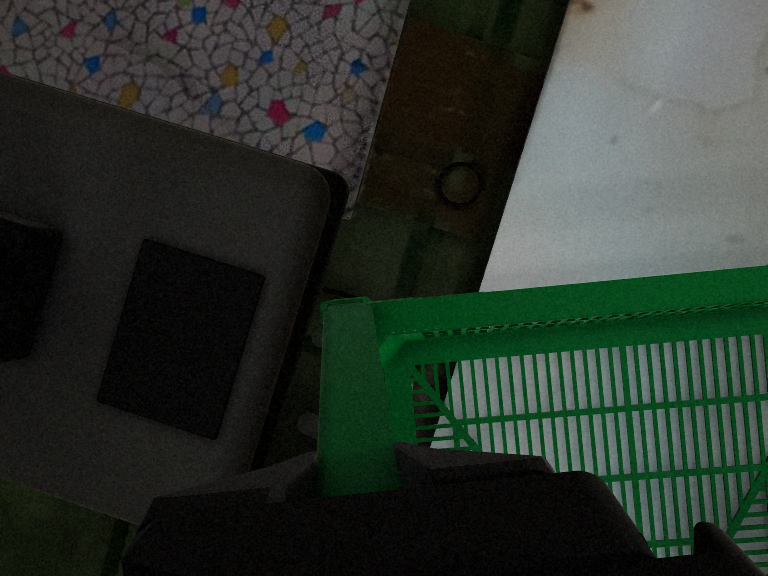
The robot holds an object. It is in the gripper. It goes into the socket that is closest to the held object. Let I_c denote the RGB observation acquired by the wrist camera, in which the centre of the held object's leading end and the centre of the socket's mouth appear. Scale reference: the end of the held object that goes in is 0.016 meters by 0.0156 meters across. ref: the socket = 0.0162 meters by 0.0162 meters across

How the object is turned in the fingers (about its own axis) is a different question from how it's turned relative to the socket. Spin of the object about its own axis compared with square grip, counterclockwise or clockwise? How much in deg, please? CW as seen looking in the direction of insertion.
1° clockwise
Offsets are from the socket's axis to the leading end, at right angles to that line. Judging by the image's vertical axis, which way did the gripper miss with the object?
Up
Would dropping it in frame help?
Yes
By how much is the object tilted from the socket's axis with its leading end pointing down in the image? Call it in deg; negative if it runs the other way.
-13
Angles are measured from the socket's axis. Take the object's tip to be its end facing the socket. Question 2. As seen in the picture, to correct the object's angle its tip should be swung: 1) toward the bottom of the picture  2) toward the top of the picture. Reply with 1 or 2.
1
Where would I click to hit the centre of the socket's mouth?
(344, 322)
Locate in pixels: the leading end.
(348, 321)
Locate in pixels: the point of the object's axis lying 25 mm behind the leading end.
(349, 341)
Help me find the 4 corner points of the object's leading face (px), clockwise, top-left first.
(327, 305), (366, 301), (369, 338), (331, 341)
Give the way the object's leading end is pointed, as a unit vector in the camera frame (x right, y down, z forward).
[-0.06, -0.25, 0.97]
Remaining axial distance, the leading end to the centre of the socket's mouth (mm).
Hard to tell when looking along the axis: about 0 to 12 mm. A side view would help.
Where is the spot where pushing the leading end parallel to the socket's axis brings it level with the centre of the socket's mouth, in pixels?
(350, 321)
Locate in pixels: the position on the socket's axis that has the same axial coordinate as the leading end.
(342, 323)
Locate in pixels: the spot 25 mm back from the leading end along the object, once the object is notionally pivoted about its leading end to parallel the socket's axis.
(340, 326)
